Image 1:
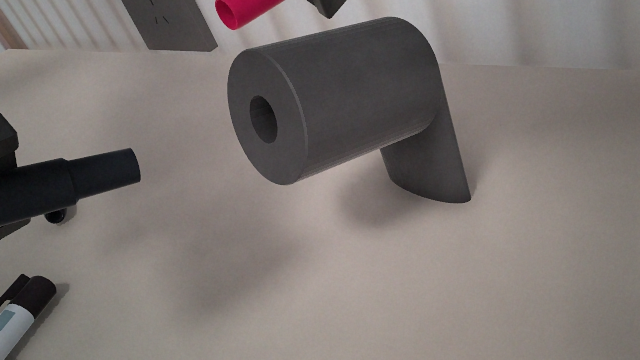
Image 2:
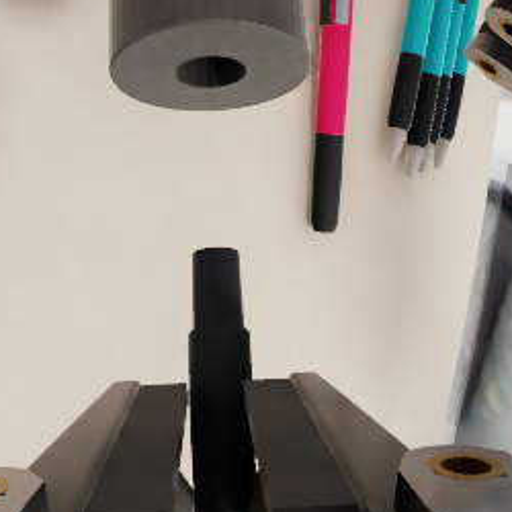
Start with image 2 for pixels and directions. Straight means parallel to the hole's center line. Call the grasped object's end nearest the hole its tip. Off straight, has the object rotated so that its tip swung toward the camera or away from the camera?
Away from the camera
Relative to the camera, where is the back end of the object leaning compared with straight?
Toward the camera
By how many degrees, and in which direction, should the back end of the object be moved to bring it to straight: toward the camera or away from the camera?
4.7°, away from the camera
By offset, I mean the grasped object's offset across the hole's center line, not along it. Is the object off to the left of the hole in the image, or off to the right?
It's off to the left.
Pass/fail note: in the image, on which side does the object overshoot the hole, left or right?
Left
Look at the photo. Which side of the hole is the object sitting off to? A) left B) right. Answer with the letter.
A
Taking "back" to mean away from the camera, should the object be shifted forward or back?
forward
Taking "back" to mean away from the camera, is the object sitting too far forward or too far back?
too far back
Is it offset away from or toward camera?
Away
